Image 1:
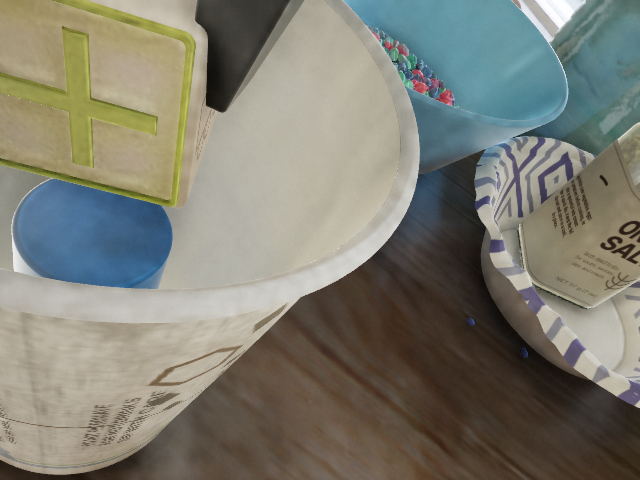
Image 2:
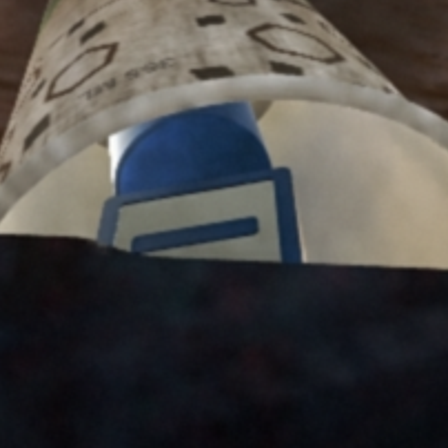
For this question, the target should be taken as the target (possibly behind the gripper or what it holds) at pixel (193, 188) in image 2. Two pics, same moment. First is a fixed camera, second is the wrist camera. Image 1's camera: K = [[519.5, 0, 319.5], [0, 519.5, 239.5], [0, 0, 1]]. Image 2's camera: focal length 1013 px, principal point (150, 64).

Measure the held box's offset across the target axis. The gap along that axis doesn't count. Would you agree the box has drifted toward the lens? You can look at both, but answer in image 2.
Yes
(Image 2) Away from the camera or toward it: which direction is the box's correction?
Away from the camera.
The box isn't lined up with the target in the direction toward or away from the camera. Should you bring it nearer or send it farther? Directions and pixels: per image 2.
Farther
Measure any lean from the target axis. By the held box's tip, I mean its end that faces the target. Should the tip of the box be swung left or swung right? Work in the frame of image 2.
It should be swung left.
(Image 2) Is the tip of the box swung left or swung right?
It's swung right.
